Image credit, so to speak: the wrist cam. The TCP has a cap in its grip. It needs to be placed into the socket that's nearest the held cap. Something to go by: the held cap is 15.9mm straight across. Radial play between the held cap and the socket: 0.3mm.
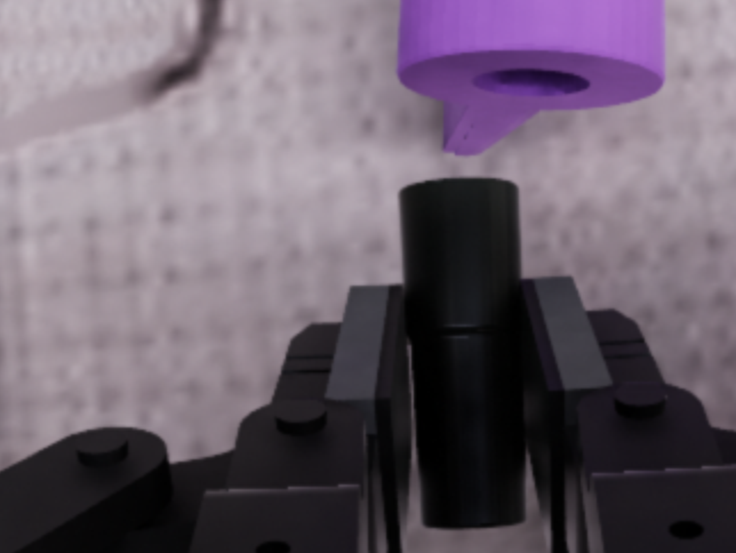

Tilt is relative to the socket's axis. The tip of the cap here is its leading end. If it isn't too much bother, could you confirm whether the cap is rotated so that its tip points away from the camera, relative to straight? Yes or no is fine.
Yes

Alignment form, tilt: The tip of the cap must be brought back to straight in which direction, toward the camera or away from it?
The tip must be brought back 3° toward the camera.

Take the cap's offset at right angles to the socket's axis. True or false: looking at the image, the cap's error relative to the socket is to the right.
False

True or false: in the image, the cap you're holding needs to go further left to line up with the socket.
False

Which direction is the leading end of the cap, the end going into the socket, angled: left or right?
left

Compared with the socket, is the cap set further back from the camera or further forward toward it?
Further forward
